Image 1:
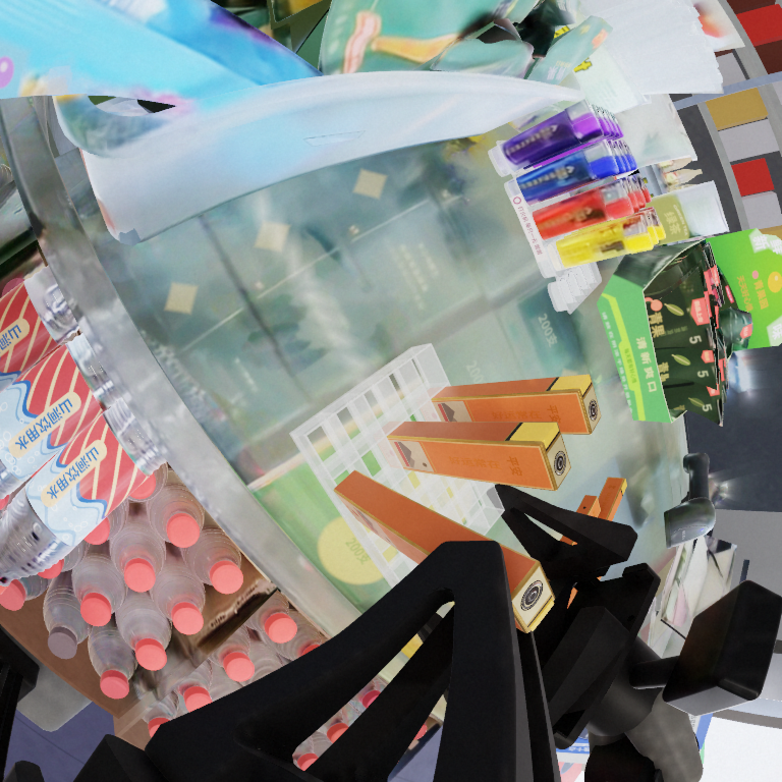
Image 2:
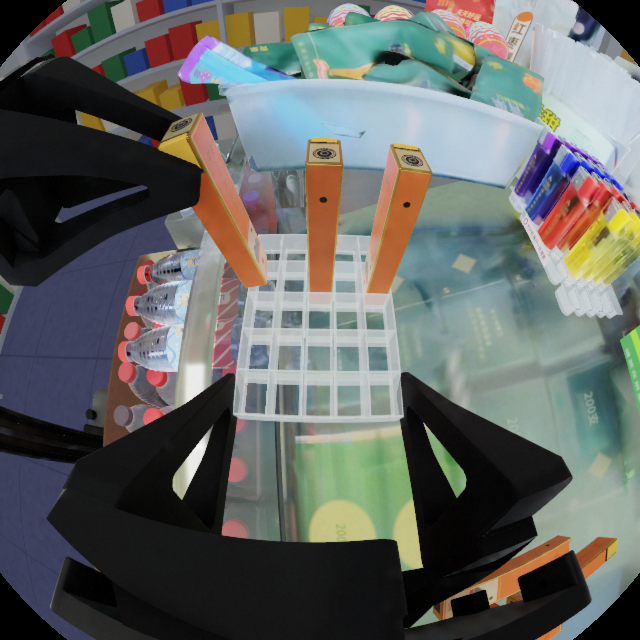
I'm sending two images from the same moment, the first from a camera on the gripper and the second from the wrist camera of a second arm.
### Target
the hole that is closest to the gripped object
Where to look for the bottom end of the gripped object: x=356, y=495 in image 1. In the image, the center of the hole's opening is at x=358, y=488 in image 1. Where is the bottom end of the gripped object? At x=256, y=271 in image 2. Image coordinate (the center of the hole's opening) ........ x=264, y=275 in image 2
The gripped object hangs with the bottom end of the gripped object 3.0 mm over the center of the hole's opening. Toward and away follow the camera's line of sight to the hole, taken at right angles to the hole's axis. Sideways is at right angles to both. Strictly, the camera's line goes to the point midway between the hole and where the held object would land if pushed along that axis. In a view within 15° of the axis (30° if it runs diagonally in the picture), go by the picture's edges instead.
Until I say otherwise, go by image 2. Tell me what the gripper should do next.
Swing the gripped object's tail end 8° right, pivoting on its leading end. Twist it 7° clockwise, as seen from its tail end. Move the gripped object 3.2 mm right and 1.4 mm towards the camera. Then guide it straight in.
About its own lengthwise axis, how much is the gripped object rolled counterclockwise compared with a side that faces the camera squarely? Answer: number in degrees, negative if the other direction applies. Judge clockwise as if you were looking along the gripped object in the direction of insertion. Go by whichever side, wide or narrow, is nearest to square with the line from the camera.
-25
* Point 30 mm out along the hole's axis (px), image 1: x=409, y=502
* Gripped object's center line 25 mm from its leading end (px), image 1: x=393, y=519
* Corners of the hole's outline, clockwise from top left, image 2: x=254, y=261, x=279, y=261, x=275, y=291, x=249, y=291
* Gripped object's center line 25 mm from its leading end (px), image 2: x=239, y=240
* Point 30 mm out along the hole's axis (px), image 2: x=254, y=233
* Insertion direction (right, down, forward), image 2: [-0.01, 0.46, 0.89]
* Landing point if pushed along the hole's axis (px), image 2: x=257, y=275
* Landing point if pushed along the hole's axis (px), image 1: x=351, y=493
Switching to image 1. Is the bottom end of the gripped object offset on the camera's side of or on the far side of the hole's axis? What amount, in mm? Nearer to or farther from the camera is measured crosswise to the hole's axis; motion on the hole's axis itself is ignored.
2.3 mm to the camera's side
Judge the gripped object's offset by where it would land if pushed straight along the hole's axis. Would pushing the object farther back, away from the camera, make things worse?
No
